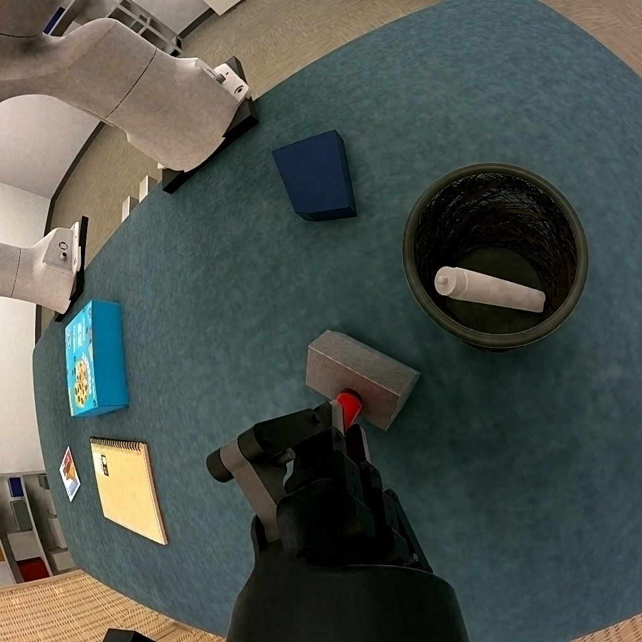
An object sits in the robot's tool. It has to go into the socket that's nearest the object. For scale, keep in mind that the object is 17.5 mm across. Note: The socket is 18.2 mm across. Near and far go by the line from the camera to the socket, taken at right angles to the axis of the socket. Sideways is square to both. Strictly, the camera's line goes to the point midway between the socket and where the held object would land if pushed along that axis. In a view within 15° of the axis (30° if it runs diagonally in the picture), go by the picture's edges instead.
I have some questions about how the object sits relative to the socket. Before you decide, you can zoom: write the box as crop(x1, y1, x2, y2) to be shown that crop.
crop(310, 340, 410, 440)
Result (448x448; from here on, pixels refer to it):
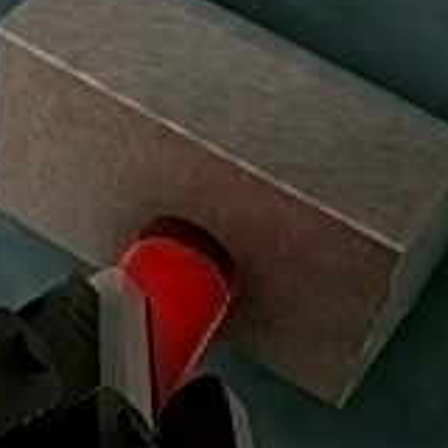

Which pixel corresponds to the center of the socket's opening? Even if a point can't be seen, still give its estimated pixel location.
(188, 262)

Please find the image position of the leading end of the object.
(179, 276)

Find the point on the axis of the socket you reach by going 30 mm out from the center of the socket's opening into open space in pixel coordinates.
(77, 387)

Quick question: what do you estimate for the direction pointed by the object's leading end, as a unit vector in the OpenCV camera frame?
[0.49, -0.50, 0.71]

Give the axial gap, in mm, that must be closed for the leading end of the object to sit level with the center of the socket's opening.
2.0 mm

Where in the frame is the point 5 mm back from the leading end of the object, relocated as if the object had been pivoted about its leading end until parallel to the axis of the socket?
(162, 296)

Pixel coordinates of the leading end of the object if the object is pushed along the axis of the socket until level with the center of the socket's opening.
(186, 269)

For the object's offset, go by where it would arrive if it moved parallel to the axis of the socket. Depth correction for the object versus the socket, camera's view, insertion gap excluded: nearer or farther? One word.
nearer

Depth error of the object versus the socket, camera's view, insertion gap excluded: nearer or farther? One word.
farther
